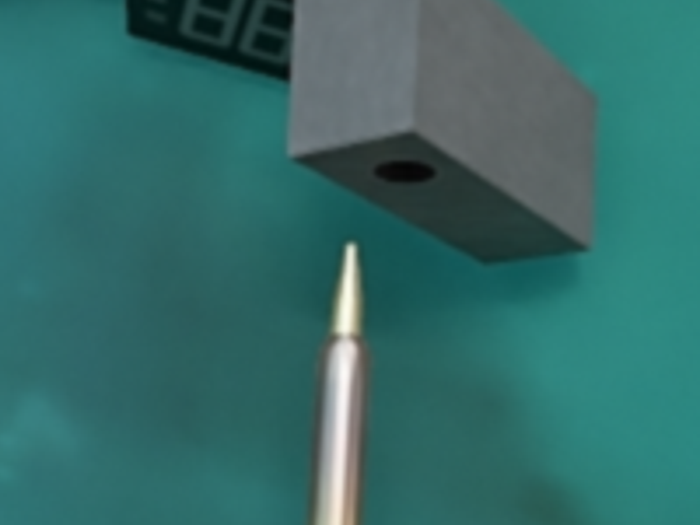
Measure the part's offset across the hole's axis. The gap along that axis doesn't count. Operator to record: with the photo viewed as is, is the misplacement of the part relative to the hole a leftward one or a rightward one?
Leftward
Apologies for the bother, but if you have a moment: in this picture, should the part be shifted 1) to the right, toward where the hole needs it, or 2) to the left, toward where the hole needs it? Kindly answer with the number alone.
1
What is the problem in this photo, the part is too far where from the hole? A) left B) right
A
